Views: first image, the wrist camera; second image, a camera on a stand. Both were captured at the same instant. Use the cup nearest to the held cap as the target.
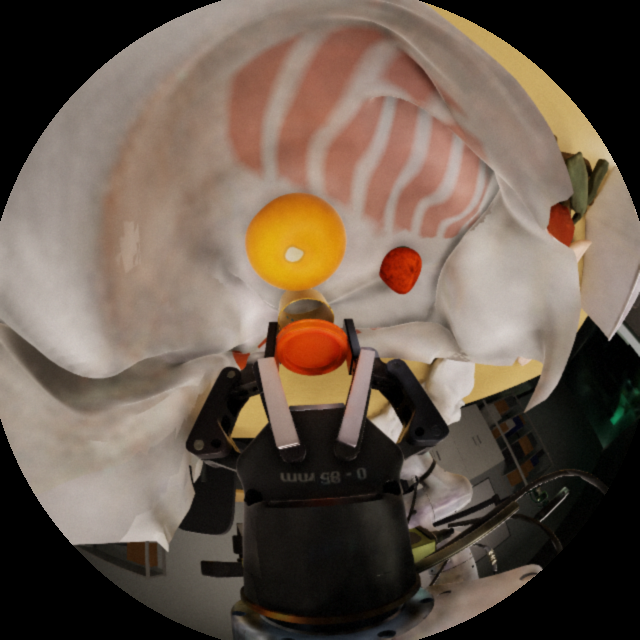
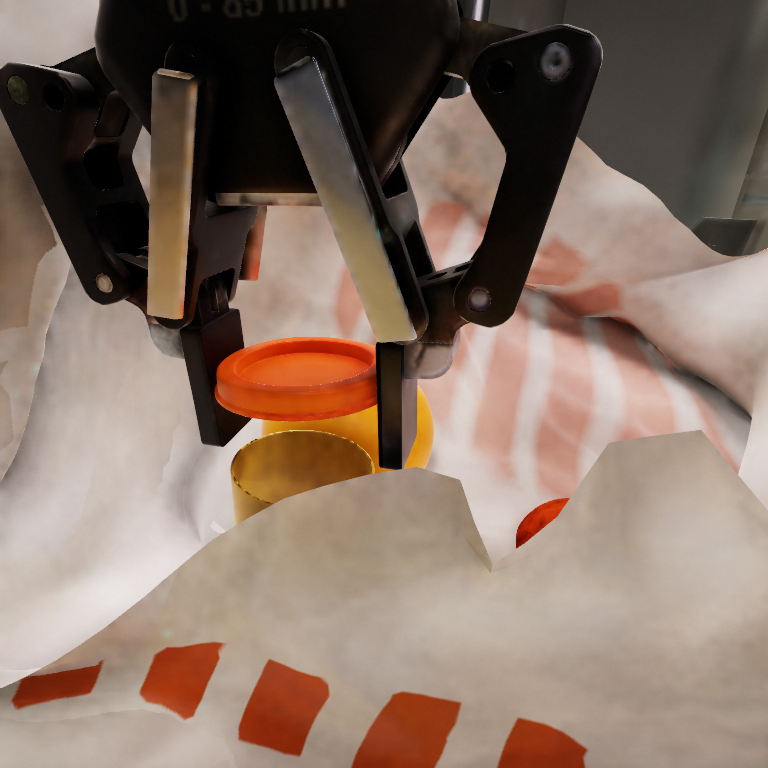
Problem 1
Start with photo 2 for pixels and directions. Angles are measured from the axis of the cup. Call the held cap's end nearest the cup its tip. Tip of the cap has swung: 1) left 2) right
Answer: 2

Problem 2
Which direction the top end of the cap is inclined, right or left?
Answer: It is inclined to the left.

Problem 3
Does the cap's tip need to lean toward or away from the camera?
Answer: It needs to lean away from the camera.

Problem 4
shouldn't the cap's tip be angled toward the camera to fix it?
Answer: no

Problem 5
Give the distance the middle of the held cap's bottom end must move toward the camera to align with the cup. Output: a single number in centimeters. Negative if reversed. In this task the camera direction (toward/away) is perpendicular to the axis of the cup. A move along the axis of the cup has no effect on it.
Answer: -0.08
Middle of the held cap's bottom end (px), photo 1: (312,346)
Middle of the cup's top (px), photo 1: (306,321)
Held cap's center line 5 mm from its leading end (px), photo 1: (312,351)
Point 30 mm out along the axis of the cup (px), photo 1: (311,347)
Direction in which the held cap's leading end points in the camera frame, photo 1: [-0.04, -0.62, 0.79]
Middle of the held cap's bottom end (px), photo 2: (306,385)
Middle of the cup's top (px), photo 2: (304,464)
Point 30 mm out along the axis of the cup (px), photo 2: (305,378)
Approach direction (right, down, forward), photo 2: [-0.07, 0.91, 0.41]
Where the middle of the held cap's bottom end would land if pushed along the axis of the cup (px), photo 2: (305,465)
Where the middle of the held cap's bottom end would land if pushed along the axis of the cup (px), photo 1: (307,321)
